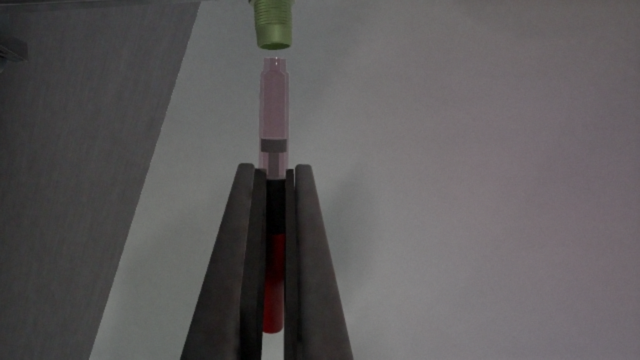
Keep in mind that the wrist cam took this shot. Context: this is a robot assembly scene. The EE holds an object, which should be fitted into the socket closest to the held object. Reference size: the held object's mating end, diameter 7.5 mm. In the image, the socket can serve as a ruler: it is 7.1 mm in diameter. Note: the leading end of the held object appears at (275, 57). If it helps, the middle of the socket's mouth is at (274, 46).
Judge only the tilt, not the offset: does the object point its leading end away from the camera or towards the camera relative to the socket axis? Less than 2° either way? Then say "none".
Towards
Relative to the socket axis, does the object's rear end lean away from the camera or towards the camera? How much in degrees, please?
Away, 8°
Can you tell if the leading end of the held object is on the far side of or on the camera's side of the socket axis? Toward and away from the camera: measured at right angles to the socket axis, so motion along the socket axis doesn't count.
Far side
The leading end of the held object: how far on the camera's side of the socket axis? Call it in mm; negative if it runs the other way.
-3.0
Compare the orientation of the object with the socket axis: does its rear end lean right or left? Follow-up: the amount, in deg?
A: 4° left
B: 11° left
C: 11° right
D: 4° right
A
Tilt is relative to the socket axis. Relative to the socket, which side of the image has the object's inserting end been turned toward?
Right
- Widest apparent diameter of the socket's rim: 30 px
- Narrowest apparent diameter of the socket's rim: 6 px
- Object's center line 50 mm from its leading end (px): (272, 254)
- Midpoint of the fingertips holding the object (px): (274, 214)
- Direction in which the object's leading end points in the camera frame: [0.03, -0.98, -0.17]
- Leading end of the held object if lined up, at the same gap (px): (275, 55)
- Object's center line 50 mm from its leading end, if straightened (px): (287, 260)
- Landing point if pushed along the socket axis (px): (274, 49)
